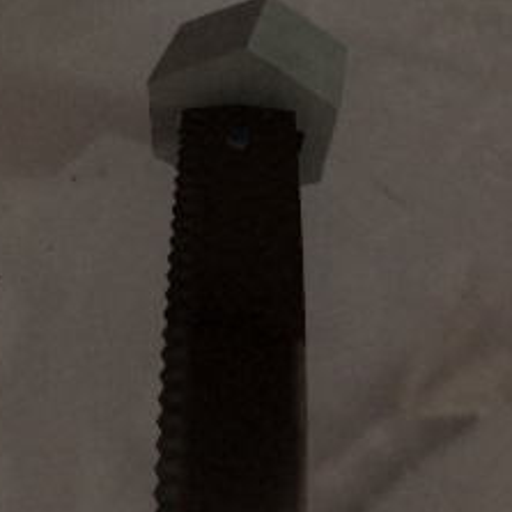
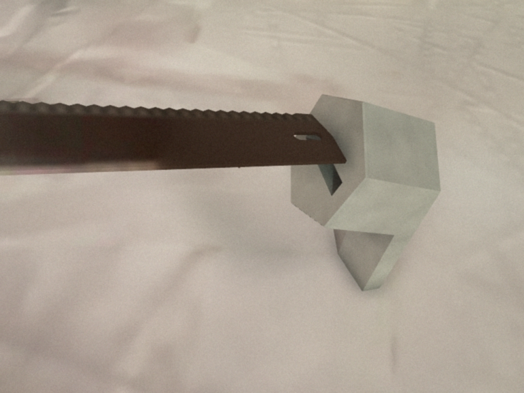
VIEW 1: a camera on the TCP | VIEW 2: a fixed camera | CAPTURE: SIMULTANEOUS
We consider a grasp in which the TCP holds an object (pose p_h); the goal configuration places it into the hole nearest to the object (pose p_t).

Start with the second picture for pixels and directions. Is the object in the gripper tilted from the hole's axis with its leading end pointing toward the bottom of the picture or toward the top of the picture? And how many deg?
10 deg up
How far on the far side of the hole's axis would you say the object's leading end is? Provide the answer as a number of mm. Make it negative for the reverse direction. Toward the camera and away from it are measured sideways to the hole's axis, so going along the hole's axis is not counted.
-5.1
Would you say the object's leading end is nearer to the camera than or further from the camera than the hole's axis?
nearer
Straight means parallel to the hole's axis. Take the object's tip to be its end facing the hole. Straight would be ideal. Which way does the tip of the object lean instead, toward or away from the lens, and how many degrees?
Away from the lens, 5°
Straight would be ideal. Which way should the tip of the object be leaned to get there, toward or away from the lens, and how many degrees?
Toward the lens, 5°
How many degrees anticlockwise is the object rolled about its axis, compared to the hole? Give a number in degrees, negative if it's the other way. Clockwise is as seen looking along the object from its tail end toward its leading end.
3
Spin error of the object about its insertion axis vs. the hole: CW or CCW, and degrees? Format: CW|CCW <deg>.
CCW 3
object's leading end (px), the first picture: [239, 105]
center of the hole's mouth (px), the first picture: [239, 131]
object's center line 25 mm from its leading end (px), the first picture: [237, 177]
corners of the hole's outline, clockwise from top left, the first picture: [175, 113], [305, 132], [300, 152], [176, 133]
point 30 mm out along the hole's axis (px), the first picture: [214, 209]
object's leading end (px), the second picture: [332, 137]
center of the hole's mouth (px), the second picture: [322, 158]
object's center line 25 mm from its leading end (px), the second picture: [271, 137]
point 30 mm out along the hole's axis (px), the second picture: [249, 143]
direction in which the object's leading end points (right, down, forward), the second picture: [0.87, -0.07, 0.49]
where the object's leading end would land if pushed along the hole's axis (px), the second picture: [335, 138]
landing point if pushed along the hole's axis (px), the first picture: [240, 102]
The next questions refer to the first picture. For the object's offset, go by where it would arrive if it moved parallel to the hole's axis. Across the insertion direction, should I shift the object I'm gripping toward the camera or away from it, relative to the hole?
I should shift it away from the camera.
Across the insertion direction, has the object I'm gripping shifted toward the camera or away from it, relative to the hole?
It has shifted toward the camera.
